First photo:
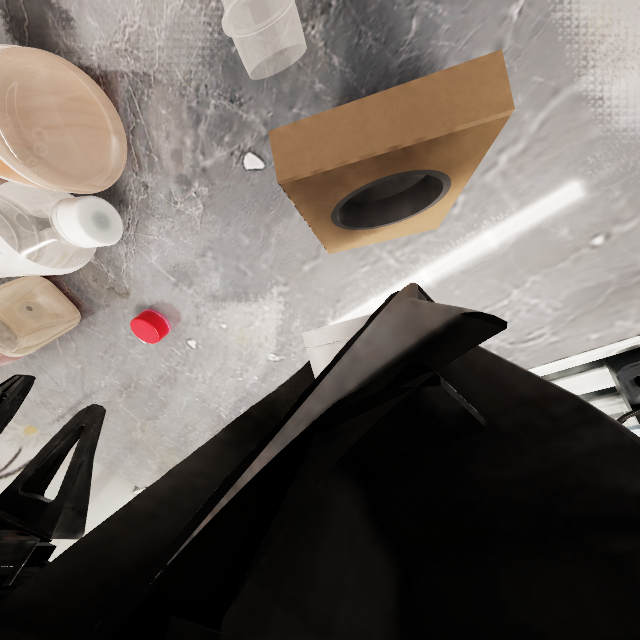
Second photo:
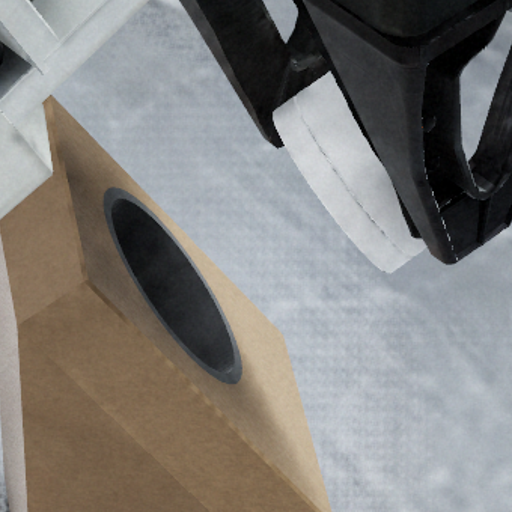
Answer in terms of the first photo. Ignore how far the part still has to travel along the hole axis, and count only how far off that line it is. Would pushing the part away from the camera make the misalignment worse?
No
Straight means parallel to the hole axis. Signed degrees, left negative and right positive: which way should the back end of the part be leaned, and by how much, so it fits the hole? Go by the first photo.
-5°
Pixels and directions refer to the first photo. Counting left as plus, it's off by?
17.1 mm
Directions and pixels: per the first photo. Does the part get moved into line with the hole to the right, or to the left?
right
